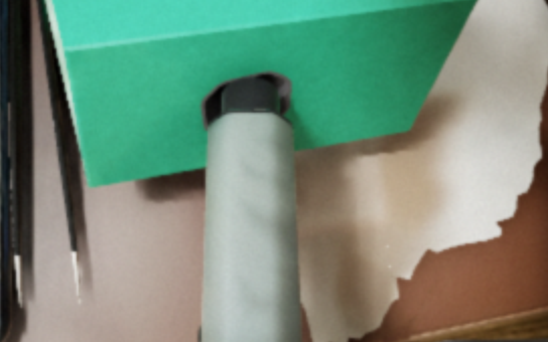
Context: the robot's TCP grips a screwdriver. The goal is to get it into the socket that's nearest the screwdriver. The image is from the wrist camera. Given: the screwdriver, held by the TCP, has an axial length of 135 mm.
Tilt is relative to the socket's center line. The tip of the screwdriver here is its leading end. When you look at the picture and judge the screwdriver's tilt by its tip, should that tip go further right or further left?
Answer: The tip should go further left.
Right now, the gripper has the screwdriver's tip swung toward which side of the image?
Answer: Right
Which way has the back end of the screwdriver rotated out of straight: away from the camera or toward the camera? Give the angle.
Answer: Toward the camera, 9°
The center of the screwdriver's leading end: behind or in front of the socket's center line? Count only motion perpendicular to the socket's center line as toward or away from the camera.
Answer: In front
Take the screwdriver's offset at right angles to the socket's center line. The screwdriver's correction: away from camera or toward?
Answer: Away from the camera.
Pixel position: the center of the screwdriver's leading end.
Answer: (250, 93)
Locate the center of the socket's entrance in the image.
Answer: (246, 105)
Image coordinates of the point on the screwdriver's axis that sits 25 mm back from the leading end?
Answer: (251, 194)
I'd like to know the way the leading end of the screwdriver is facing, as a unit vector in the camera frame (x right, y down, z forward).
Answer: [-0.02, -0.87, 0.49]
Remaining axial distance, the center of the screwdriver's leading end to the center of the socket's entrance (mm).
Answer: 1.4 mm
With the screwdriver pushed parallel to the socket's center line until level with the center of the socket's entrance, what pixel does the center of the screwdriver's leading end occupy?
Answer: (248, 88)
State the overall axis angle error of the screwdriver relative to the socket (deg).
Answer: 17
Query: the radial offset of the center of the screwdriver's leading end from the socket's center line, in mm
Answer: 5.7
